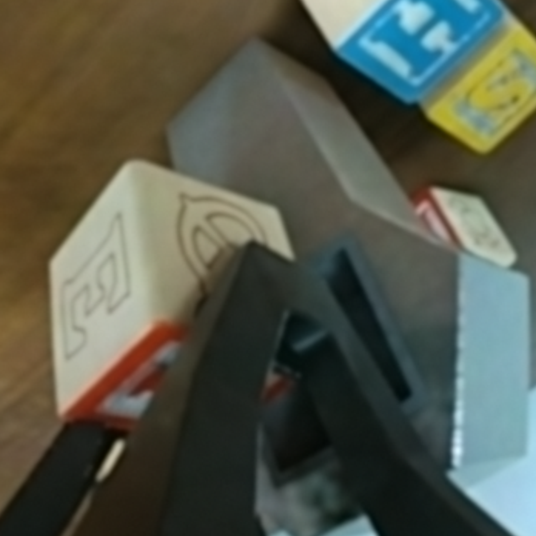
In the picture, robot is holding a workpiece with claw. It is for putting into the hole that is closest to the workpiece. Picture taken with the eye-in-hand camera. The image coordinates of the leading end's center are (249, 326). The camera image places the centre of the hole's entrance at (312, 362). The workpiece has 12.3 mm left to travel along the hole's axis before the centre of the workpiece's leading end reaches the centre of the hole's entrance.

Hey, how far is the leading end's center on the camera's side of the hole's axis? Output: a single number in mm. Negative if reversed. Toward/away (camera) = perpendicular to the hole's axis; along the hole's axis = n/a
-4.8

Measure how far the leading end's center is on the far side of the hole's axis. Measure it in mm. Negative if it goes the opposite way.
+4.8

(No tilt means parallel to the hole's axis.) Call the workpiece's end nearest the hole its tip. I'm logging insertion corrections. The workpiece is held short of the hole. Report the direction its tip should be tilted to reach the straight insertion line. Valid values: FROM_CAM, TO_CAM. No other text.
FROM_CAM

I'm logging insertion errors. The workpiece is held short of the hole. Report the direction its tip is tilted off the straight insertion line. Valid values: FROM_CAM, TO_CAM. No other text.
TO_CAM
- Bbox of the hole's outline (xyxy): [232, 246, 413, 474]
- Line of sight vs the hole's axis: 40°
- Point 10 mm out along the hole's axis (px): (274, 357)
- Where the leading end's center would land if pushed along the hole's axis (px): (296, 335)
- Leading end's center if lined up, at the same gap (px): (265, 355)
